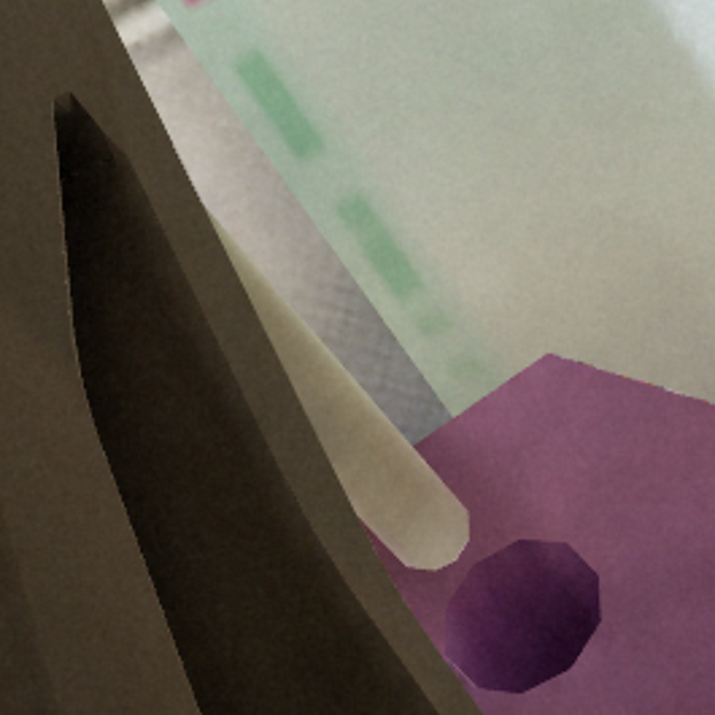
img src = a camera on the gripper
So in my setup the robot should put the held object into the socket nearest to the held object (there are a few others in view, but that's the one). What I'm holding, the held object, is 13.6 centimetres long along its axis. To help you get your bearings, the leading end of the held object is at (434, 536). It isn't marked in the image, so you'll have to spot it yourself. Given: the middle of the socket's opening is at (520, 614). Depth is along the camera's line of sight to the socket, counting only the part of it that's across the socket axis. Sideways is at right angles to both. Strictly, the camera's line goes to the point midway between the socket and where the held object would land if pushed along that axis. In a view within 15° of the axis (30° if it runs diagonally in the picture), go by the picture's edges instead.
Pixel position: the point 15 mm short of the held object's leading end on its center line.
(330, 421)

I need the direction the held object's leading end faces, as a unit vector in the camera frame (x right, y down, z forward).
[0.55, 0.58, 0.60]

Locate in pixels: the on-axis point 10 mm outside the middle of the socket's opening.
(437, 528)

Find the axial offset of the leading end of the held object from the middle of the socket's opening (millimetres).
7.2 mm

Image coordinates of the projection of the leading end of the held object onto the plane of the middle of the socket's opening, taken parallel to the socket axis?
(493, 596)

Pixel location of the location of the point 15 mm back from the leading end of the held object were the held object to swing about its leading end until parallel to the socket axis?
(301, 400)

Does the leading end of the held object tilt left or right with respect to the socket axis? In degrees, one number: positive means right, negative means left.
-1

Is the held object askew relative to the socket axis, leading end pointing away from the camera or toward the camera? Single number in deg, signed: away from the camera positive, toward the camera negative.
11

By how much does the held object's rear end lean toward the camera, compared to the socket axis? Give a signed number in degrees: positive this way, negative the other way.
11

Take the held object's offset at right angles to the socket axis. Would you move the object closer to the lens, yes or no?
Yes
